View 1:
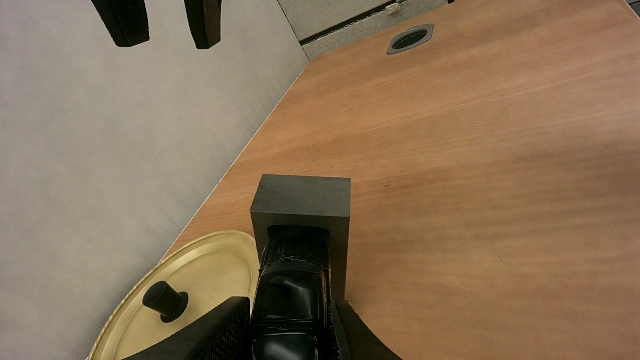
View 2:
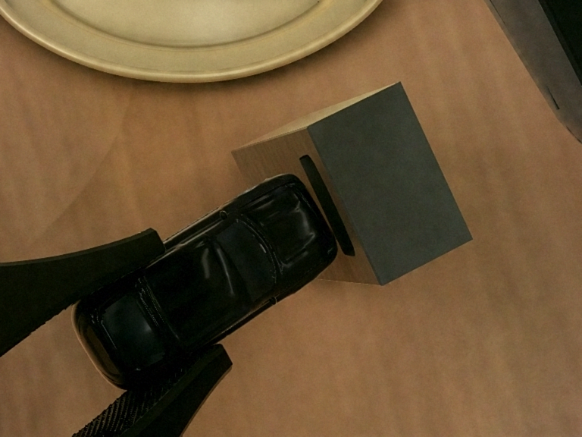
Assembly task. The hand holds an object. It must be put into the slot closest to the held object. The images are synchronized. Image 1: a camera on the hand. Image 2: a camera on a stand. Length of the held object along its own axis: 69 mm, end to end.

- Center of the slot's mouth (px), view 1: (298,235)
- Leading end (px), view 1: (297,239)
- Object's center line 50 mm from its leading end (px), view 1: (289,346)
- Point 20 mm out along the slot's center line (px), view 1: (292,272)
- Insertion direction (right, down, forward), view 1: [0.08, -0.62, 0.78]
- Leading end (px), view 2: (318,210)
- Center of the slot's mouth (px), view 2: (328,205)
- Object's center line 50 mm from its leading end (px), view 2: (152,313)
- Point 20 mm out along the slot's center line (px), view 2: (258,240)
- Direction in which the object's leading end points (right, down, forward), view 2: [0.81, -0.51, 0.28]
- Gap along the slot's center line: 2.8 mm
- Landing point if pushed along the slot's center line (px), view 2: (328,205)
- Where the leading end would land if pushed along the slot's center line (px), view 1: (298,235)
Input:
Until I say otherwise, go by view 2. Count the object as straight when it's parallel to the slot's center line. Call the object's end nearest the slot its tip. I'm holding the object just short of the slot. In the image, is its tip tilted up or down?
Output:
Up
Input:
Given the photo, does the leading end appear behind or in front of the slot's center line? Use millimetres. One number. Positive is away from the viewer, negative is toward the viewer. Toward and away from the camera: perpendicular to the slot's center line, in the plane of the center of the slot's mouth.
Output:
-0.4
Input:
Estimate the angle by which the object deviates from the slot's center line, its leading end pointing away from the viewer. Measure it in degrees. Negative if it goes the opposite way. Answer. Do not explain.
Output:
+4
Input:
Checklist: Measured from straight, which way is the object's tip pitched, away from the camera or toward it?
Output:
The tip is pitched 4° away from the camera.
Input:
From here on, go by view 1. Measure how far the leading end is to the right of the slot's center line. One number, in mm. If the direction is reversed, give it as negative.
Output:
-0.2
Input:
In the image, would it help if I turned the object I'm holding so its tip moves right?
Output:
Yes
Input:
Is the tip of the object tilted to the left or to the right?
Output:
The tip is tilted to the left.
